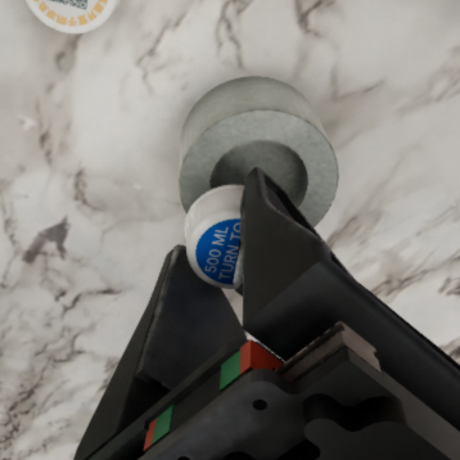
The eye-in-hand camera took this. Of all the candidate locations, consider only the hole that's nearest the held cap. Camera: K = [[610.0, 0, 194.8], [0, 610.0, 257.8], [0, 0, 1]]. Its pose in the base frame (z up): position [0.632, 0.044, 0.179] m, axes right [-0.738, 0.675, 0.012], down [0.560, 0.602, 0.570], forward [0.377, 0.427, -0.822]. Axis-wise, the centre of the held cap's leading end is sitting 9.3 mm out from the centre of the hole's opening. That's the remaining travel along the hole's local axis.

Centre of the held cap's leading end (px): (232, 226)
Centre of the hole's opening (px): (258, 185)
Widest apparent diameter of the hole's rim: 99 px
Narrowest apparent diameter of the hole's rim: 86 px
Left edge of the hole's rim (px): (210, 194)
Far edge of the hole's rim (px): (264, 226)
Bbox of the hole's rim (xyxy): [209, 139, 307, 227]
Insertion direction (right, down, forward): [-0.01, -0.57, 0.82]
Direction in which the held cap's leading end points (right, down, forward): [-0.01, -0.58, 0.81]
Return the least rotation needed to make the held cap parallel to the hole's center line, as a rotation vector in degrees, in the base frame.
[1, 0, 0]
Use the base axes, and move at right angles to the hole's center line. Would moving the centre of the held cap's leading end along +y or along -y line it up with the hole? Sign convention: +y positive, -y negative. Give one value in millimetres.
-1.3
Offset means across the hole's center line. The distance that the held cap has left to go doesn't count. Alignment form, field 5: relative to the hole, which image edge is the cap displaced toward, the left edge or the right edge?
Left edge
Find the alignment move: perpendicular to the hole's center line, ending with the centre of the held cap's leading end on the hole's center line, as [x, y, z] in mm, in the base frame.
[-13.1, -1.3, 0.0]
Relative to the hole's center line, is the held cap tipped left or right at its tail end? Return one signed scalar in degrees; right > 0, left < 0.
0
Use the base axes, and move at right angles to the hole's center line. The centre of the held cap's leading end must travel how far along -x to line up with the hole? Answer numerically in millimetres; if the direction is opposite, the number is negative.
13.1
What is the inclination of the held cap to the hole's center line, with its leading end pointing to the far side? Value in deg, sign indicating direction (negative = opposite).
-1
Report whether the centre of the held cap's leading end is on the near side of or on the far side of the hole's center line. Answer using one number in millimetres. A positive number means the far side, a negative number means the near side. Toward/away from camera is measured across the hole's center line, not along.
8.1
